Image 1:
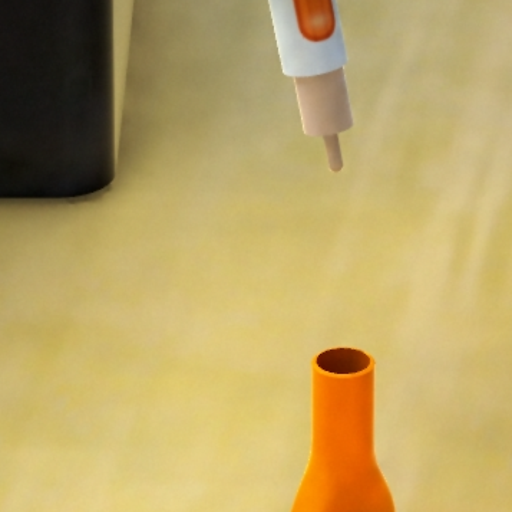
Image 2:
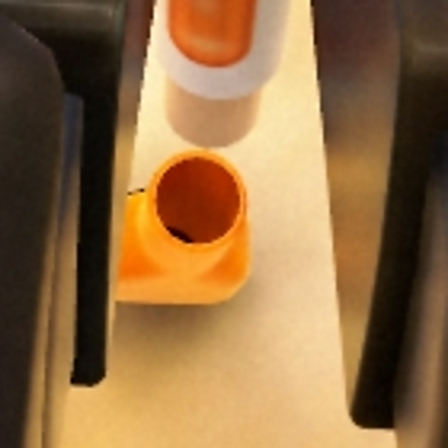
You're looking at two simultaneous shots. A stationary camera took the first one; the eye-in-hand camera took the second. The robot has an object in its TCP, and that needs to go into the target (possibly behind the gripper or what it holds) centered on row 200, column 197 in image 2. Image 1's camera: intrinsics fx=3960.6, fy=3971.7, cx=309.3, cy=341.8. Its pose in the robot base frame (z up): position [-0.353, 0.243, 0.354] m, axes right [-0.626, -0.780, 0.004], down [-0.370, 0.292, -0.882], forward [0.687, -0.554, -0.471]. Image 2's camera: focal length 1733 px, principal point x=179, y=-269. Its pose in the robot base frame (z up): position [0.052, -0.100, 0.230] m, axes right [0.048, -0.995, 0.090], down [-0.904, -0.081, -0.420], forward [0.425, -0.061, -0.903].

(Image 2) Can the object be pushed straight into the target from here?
No. Swing the object's rear end 3° right and 13° down in the image, pivoting on its leading end. Shift the object 3 mm right and 1 mm up in the image. Then push it straight in.
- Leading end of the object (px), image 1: x=337, y=172
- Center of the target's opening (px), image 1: x=343, y=361
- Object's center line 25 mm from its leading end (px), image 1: x=309, y=20
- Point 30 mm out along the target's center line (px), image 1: x=344, y=194
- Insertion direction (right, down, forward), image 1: [0.00, 0.88, 0.47]
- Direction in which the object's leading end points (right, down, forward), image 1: [0.18, 0.92, 0.34]
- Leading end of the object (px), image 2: x=206, y=141
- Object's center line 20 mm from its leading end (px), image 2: x=221, y=29
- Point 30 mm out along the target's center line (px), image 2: x=232, y=140
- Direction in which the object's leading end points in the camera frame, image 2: [-0.04, 0.61, 0.79]
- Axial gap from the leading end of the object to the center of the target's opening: 35 mm
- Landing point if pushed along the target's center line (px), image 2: x=170, y=212
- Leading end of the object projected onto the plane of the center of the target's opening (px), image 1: x=335, y=369
